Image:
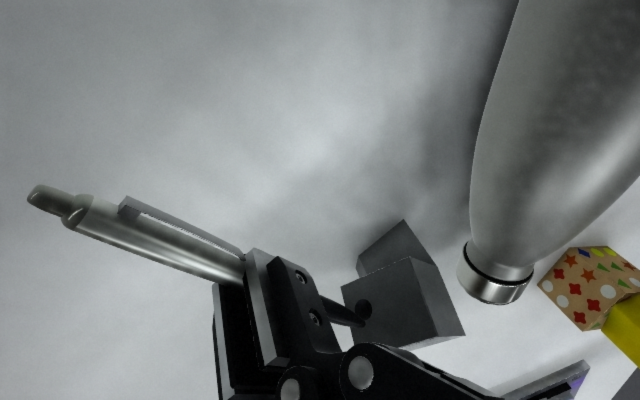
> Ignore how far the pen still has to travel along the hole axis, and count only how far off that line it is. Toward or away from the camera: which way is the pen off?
Toward the camera
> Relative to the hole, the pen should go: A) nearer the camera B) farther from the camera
B
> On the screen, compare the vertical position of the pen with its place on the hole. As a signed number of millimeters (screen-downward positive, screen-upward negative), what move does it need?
-6.7 mm
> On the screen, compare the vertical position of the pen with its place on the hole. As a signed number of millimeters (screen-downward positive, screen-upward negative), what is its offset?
+6.7 mm
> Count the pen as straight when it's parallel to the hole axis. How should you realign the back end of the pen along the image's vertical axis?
Tilt it down
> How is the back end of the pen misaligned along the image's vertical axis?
Tilted up
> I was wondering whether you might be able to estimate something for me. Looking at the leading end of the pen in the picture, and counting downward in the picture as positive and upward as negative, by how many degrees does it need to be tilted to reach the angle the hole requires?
-10°
